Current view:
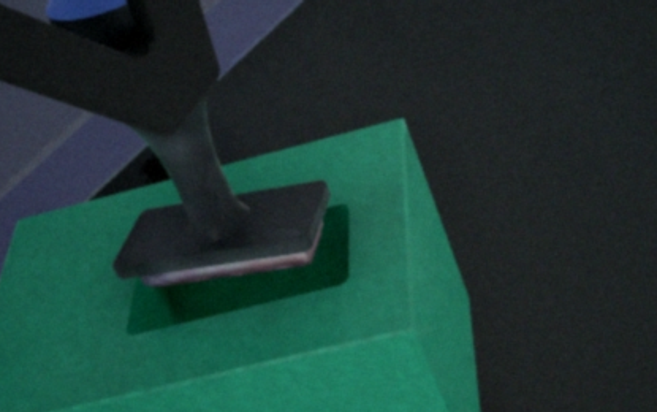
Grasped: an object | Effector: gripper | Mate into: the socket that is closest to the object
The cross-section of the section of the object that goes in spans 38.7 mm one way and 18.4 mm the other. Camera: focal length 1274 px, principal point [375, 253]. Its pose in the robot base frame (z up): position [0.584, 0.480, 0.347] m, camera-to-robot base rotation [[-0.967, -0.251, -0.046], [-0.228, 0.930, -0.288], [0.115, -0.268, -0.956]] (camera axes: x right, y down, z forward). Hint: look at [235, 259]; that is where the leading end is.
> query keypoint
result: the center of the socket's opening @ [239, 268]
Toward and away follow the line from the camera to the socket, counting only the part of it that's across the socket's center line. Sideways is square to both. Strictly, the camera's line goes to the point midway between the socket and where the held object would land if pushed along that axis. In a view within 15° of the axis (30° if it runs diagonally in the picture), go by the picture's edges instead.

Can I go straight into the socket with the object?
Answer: No. Swing the object's back end 2° to the left and 6° nearer to the camera, pivoting on its leading end. Roll it 9° anticlockwise, as seen from its back end. Then push it straight in.
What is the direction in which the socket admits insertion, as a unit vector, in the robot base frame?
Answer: [-0.50, 0.42, -0.76]
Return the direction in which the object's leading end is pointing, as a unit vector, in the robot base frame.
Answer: [-0.51, 0.51, -0.69]
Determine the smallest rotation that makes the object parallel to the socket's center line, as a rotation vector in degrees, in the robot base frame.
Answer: [-6, -2, 2]
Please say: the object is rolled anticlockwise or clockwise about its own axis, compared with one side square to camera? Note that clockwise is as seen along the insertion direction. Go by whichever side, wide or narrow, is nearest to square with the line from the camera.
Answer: Clockwise
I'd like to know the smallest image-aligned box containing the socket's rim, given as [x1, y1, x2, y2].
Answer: [124, 202, 349, 337]
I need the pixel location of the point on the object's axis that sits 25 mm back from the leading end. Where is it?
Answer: [184, 146]
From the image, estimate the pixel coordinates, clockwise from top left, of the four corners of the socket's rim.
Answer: [140, 255], [349, 202], [348, 283], [124, 337]
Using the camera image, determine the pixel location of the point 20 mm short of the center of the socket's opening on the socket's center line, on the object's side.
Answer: [197, 187]
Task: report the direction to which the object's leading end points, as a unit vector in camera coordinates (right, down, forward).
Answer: [0.30, 0.79, 0.54]
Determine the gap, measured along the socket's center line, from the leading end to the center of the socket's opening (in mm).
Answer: 2.3
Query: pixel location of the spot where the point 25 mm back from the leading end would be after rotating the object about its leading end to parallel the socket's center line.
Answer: [182, 155]
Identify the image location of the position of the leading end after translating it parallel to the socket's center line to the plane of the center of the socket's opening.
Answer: [240, 268]
